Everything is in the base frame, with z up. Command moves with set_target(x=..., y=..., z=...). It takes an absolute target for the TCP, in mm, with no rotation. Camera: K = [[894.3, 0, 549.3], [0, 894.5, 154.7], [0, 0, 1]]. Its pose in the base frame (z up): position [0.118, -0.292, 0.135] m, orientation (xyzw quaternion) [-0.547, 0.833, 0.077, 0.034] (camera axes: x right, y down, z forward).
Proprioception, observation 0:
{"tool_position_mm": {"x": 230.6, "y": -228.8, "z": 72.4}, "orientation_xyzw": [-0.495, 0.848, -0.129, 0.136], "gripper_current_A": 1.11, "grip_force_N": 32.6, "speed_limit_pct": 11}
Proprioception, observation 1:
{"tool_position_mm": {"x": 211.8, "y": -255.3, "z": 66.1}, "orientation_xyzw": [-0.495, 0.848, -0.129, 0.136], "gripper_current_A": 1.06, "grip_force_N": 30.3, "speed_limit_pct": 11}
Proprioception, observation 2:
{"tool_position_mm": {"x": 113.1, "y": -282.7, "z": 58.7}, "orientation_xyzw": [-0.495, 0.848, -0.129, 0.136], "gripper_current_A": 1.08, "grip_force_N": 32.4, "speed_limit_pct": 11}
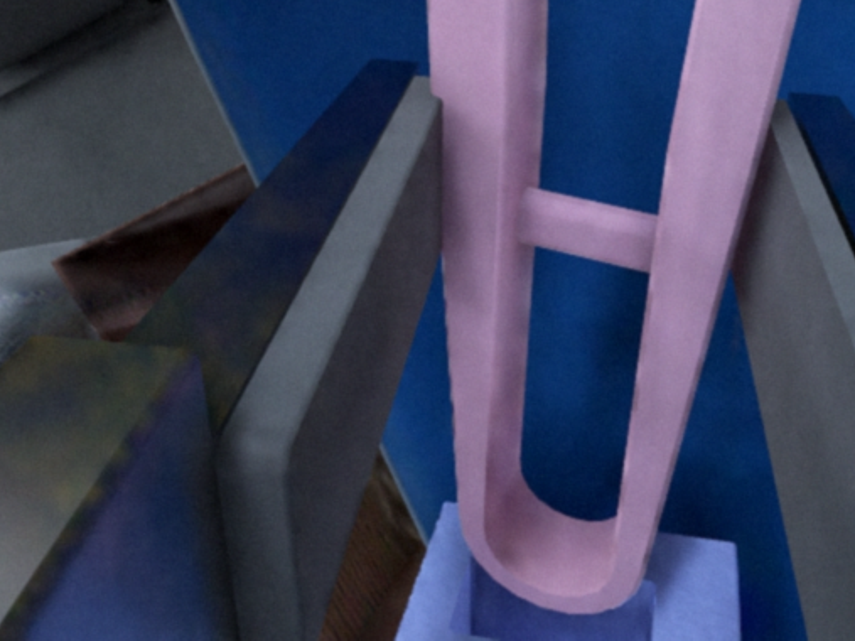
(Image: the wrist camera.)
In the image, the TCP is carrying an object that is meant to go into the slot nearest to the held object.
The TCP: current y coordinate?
-282.7 mm
